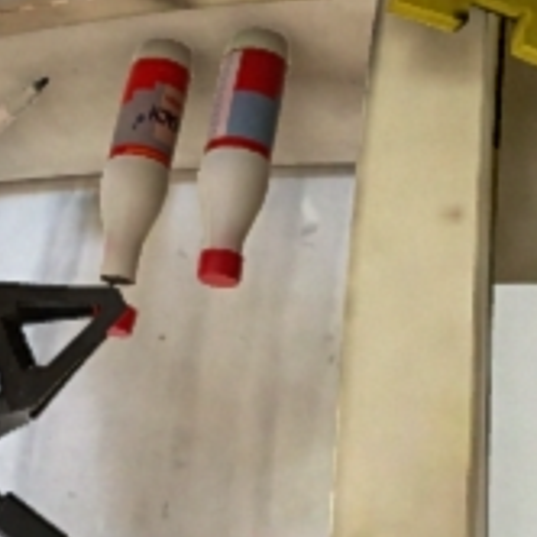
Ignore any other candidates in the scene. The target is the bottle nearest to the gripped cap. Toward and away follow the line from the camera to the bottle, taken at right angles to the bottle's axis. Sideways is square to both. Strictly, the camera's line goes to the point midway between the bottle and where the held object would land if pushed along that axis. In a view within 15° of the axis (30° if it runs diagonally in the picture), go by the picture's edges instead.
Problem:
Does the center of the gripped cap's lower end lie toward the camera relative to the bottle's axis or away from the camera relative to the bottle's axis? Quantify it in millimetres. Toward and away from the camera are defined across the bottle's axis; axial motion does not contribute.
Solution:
Unclear from this view: probably between 18.0 mm toward and 8.0 mm away. I'd look again from closer, or from another side.
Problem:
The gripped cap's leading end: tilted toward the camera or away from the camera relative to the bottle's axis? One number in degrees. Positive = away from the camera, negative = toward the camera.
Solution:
0.3
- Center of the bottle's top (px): [117, 280]
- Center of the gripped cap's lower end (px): [117, 306]
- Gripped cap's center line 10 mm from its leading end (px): [112, 323]
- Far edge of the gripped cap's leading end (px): [116, 312]
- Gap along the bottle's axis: 14.1 mm
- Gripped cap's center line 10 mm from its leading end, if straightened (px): [114, 324]
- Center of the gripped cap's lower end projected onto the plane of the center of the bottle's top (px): [121, 282]
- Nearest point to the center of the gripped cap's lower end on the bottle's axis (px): [113, 305]
